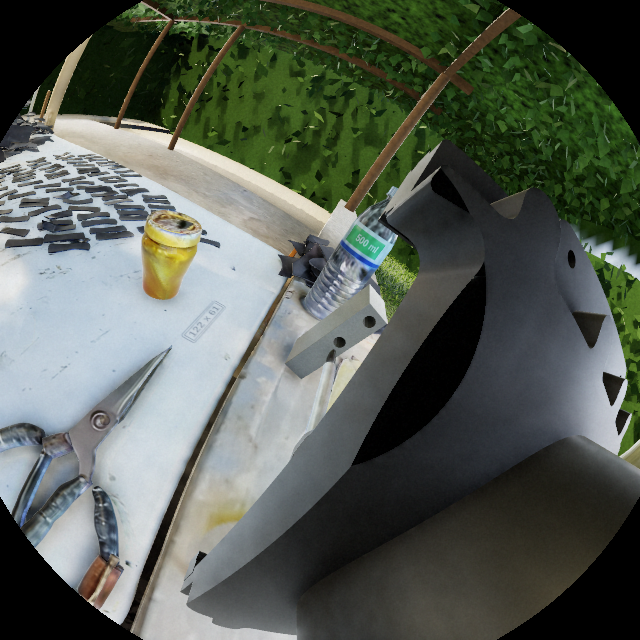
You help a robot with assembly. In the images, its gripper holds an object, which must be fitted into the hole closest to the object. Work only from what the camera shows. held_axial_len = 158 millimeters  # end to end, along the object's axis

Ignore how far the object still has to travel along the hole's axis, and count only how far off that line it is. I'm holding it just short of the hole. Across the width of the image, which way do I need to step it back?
To the right.
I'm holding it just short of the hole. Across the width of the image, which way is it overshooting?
To the left.
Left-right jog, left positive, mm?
-3.2 mm
